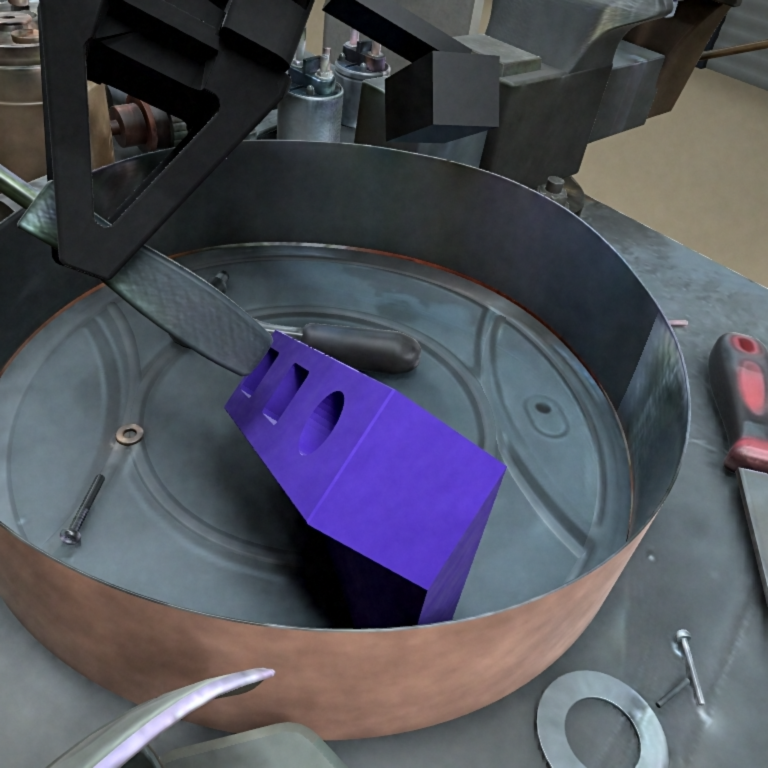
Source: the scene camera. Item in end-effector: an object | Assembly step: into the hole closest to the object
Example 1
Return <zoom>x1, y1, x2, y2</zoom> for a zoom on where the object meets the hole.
<zoom>120, 210, 380, 470</zoom>
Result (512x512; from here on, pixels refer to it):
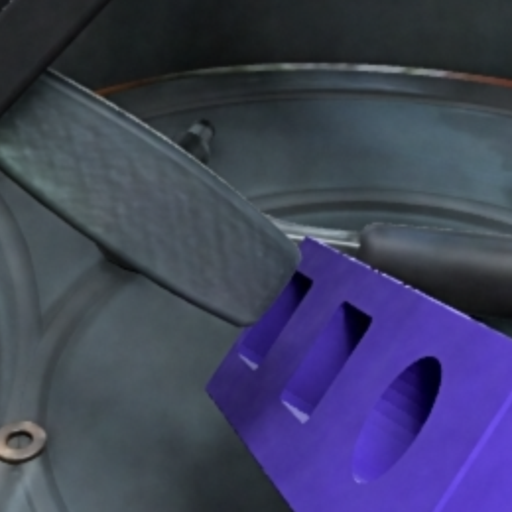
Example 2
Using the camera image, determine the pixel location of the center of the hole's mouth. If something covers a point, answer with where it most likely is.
[324, 359]
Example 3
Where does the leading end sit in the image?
[275, 289]
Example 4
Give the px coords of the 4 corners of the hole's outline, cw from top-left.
[343, 299], [374, 319], [304, 425], [278, 397]
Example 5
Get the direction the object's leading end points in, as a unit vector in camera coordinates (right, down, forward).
[0.74, 0.54, 0.40]
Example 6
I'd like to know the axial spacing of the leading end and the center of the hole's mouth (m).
0.0131
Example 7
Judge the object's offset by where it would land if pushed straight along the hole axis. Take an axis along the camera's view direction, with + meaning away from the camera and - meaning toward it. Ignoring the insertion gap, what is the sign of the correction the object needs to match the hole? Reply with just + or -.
-
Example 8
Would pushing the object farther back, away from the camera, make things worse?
Yes
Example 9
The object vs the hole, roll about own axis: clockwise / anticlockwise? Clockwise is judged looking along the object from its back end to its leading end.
clockwise
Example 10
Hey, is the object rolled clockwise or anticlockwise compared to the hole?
clockwise
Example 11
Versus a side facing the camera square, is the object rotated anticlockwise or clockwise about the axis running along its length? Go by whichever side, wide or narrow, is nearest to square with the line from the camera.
clockwise
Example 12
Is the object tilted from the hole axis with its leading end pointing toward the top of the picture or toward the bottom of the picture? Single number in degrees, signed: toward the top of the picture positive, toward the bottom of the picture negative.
-2
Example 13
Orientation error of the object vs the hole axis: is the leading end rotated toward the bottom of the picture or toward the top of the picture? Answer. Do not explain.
down
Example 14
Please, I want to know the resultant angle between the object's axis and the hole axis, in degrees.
2
